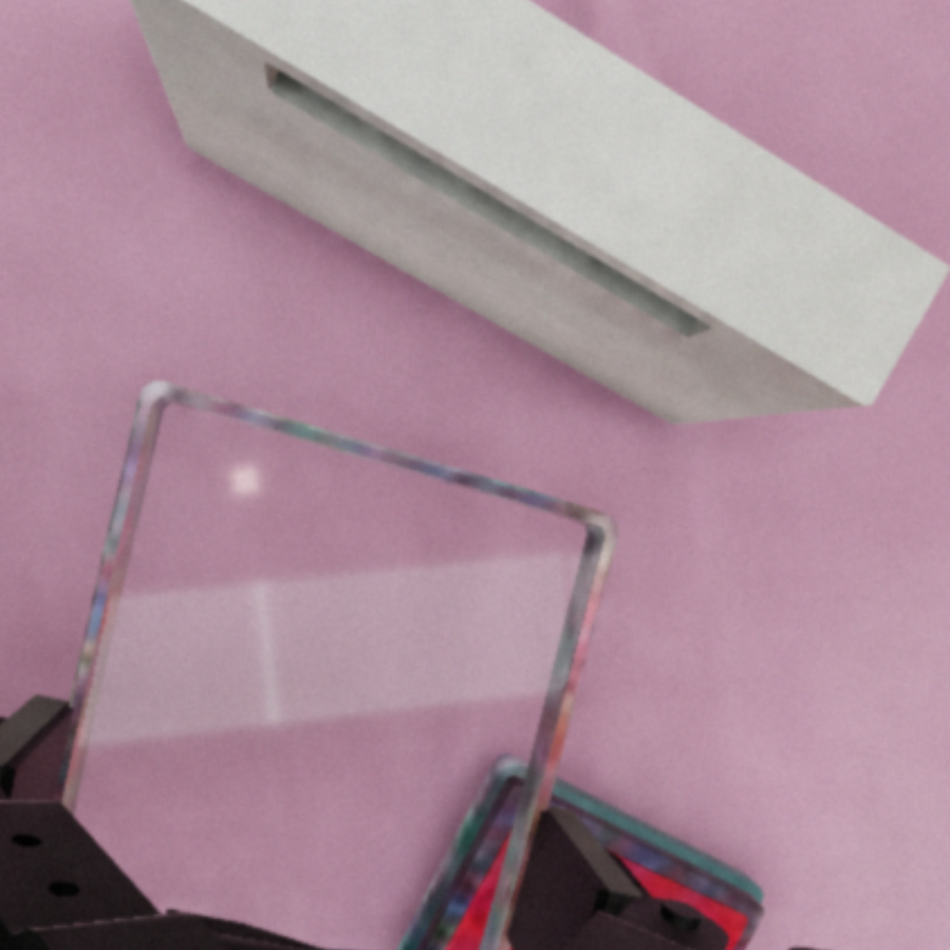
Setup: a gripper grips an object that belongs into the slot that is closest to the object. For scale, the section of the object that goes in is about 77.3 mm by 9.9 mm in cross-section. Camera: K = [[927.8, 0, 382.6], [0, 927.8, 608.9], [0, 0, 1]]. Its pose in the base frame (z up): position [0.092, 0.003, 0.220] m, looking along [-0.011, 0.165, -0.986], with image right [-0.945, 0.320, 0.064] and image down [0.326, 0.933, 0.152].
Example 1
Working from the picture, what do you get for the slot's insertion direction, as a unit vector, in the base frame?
[-0.73, -0.69, 0.00]
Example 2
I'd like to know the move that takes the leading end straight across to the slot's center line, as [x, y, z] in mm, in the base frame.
[2.1, -2.2, -3.4]
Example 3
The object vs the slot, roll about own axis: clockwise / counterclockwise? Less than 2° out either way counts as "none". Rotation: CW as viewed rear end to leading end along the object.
none
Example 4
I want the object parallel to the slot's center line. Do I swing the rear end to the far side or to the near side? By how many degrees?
1° to the far side
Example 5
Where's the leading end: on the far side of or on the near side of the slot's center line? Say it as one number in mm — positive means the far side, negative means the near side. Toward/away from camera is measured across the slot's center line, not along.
-3.3
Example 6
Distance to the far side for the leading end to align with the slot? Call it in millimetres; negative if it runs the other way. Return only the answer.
3.3
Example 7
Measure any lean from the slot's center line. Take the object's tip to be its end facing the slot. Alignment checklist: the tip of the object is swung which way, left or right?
left
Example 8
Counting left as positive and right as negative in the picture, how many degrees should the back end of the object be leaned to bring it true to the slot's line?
12°
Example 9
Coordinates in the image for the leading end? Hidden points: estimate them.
(390, 449)
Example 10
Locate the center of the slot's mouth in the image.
(491, 209)
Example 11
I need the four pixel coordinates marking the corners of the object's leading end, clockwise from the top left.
(148, 374), (623, 516), (603, 515), (158, 381)
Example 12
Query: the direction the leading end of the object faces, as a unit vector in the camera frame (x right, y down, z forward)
[0.28, -0.96, -0.10]
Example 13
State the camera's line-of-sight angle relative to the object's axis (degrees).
86
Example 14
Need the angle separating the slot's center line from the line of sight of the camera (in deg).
73
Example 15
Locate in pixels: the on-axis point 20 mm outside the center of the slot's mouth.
(431, 326)
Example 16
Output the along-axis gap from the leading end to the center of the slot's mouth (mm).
40.1
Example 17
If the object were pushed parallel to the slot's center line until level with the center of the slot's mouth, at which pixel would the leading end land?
(513, 213)
